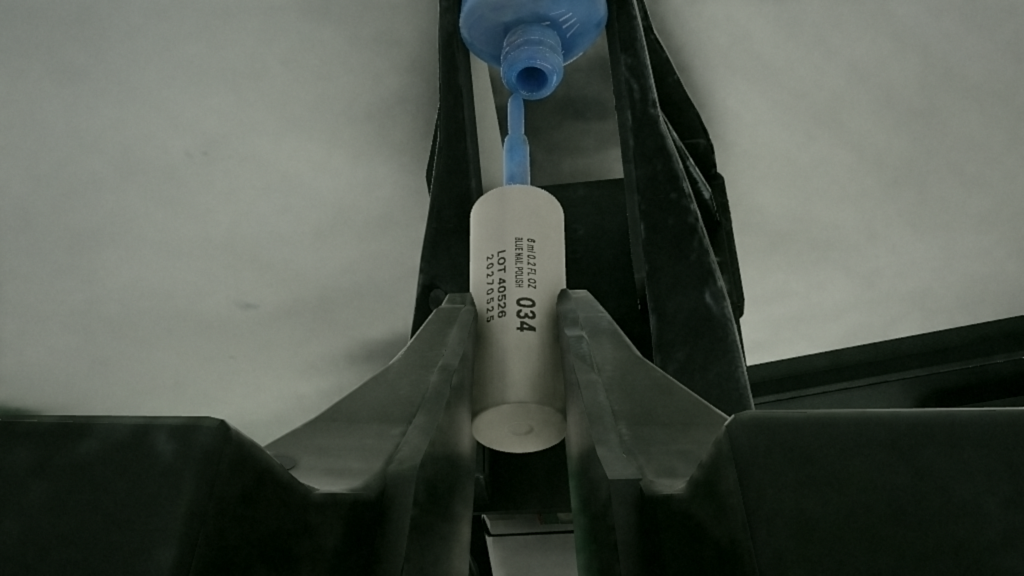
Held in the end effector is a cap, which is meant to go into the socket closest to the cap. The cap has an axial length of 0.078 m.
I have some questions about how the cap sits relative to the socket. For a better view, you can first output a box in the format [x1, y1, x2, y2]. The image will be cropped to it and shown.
[450, 40, 630, 220]
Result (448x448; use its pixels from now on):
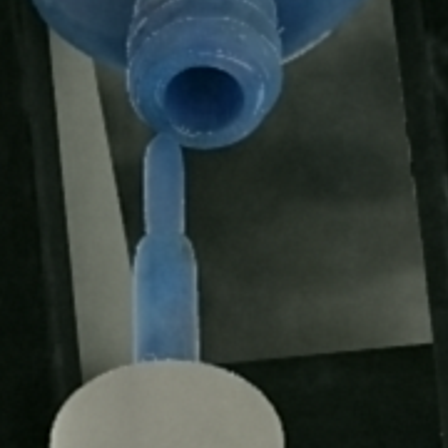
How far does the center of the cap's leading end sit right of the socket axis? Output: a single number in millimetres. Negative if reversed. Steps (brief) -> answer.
Leading end at x=163, y=139, socket at x=203, y=98
Gap along the axis ≈ 1.1 mm
Pushed straight in, it lands at x=163, y=131
Its miss has a component of 39.5 px left
Scale that way ≈ 12.27 px/mm
Offset = 39.5 / 12.27 = 3.2 mm
Answer: -3.2
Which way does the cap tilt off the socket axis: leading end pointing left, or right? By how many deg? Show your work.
Leading end at x=163, y=139
30 mm back along its center line: x=166, y=400
If it were straight, that would be at x=158, y=409
The difference has a component of 7.8 px right
At about 13.62 px/mm, that's 7.8 / 13.62 = 0.6 mm
Its rear end leans asin(0.6 / 30) = 1° that way, so its leading end points left
Answer: 1° left
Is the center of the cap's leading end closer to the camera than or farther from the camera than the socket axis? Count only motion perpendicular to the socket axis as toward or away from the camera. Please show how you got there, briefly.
Leading end at x=163, y=139, socket at x=203, y=98
Gap along the axis ≈ 1.1 mm
Pushed straight in, it lands at x=163, y=131
Its miss has a component of 32.5 px farther from the camera
Scale that way ≈ 9.69 px/mm
Offset = 32.5 / 9.69 = 3.4 mm
Answer: Farther
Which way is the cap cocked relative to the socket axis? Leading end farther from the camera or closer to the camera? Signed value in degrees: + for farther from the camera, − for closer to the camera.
2
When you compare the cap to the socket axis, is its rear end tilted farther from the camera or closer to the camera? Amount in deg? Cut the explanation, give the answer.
2° closer
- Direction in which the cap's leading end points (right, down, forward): [0.00, -0.77, 0.63]
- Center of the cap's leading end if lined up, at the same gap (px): x=203, y=107
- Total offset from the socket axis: 4.6 mm
